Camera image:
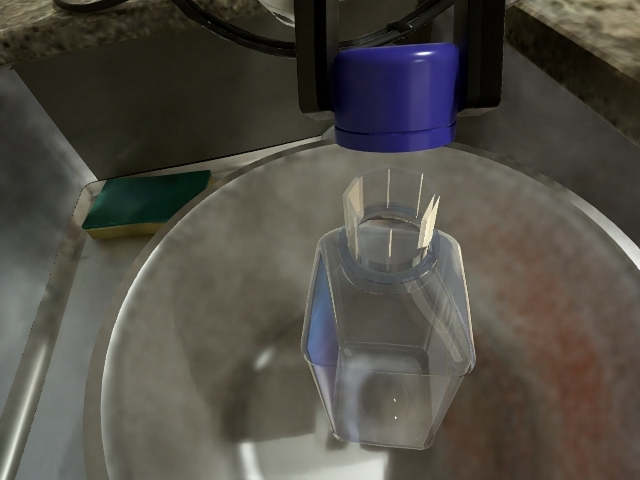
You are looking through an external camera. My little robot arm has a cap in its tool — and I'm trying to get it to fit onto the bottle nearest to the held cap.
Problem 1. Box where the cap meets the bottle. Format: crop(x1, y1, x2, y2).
crop(310, 20, 570, 280)
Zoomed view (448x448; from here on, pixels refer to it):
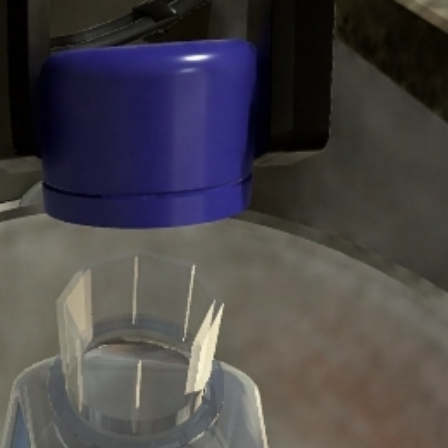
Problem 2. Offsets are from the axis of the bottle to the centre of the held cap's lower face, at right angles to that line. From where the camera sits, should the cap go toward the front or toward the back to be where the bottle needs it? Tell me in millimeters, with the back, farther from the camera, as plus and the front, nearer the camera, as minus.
-10.9 mm
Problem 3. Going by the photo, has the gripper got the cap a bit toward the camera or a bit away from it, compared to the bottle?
A bit away from the camera, 10.9 mm.
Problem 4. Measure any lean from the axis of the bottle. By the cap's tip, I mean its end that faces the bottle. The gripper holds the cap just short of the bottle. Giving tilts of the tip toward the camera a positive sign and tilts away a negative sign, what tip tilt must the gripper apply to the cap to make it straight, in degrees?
-22.6°
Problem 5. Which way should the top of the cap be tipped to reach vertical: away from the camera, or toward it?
toward
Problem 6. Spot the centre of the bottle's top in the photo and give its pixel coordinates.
(138, 301)
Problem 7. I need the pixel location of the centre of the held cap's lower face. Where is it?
(143, 202)
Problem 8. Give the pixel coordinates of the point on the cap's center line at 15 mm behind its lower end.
(146, 98)
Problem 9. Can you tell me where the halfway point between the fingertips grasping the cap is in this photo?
(146, 168)
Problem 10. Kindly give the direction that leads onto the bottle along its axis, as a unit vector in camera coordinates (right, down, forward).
[0.11, 0.64, 0.76]
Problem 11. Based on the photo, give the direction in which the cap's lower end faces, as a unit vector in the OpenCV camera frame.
[0.07, 0.88, 0.46]
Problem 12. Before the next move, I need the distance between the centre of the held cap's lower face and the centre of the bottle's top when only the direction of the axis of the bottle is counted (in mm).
11.0
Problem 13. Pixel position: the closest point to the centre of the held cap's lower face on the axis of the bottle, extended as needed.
(140, 246)
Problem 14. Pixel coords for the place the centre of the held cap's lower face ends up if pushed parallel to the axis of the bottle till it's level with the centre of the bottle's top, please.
(141, 257)
